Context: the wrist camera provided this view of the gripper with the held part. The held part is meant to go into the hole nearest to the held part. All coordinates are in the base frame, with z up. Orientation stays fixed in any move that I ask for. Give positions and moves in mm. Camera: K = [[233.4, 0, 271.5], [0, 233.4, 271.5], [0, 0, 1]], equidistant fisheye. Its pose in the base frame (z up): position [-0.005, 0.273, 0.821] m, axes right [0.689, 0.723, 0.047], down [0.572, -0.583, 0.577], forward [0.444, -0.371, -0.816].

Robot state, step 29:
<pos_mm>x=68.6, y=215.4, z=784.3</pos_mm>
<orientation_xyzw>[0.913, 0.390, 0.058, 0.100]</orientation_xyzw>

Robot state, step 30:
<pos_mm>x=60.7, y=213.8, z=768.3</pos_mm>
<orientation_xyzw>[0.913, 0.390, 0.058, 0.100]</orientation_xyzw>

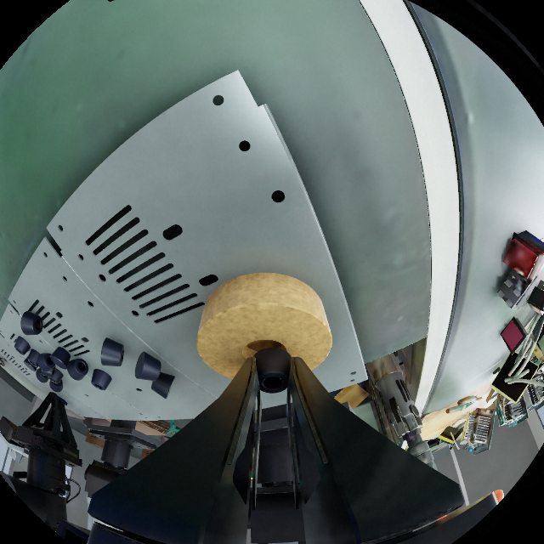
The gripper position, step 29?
x=68.6, y=215.4, z=784.3
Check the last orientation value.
[0.913, 0.390, 0.058, 0.100]
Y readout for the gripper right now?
213.8
